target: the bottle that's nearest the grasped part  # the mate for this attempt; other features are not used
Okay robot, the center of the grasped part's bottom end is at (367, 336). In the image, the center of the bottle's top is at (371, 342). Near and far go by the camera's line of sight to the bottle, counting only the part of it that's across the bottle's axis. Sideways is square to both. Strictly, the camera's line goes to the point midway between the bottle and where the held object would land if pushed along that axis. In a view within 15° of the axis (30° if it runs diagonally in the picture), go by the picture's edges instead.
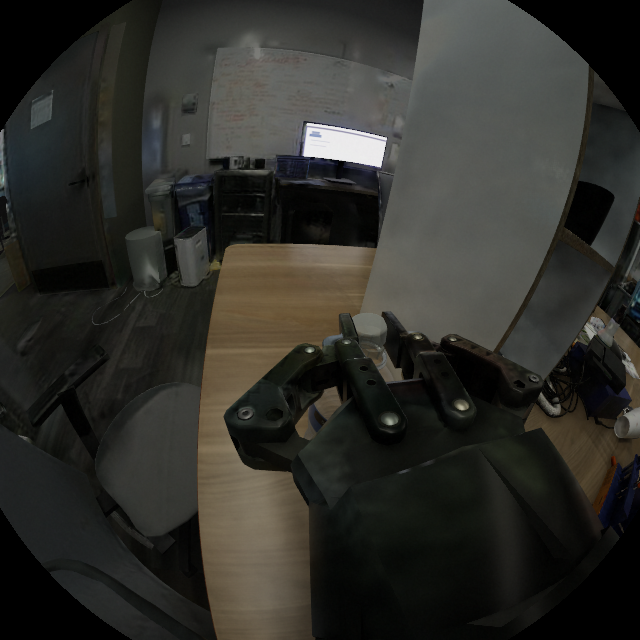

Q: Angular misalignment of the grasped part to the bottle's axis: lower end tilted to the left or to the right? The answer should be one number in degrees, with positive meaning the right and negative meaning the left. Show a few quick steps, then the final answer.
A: Lower end at (367, 336)
10 mm back along its center line: (368, 324)
If it were straight, that would be at (371, 324)
The difference has a component of 2.8 px to the left
At about 1.56 px/mm, that's 2.8 / 1.56 = 1.8 mm
Its tail end leans asin(1.8 / 10) = 10° that way, so its lower end points to the right
=> 10
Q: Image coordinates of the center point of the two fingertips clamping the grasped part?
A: (365, 324)
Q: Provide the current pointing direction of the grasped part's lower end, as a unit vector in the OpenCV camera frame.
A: [0.04, 0.82, 0.57]
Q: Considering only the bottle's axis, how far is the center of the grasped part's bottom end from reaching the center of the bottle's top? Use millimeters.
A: 4.0 mm
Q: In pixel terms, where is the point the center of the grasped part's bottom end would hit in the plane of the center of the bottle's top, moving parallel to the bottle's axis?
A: (365, 341)
